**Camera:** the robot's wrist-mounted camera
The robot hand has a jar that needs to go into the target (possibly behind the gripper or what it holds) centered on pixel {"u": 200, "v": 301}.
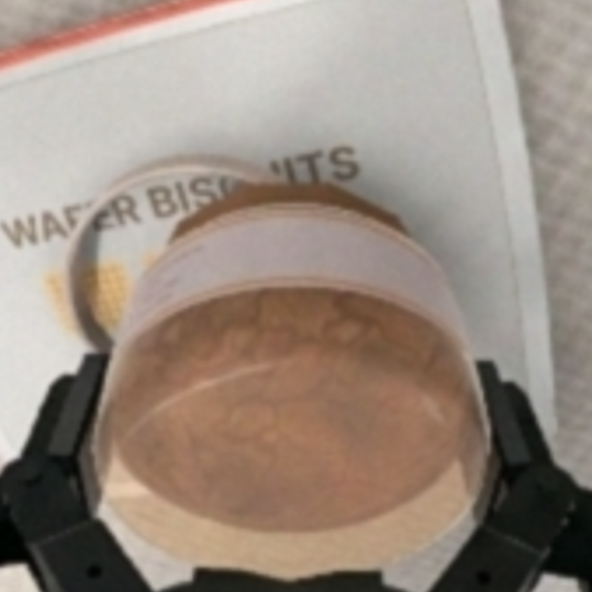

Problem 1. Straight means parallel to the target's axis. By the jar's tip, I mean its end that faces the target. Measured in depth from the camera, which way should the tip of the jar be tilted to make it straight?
Away from the camera
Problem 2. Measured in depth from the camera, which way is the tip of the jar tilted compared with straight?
Toward the camera
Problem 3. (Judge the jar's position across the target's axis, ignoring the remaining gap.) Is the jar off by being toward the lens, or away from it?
Toward the lens, 10.5 mm.
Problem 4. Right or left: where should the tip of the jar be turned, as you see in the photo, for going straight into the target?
right
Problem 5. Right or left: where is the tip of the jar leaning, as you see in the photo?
left
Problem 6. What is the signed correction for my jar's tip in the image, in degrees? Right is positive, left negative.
4°
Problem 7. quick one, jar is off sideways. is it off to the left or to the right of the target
to the right
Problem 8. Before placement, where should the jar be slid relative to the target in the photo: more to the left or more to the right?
It should be slid more to the left.
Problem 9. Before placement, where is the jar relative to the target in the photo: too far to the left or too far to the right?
It's too far to the right.
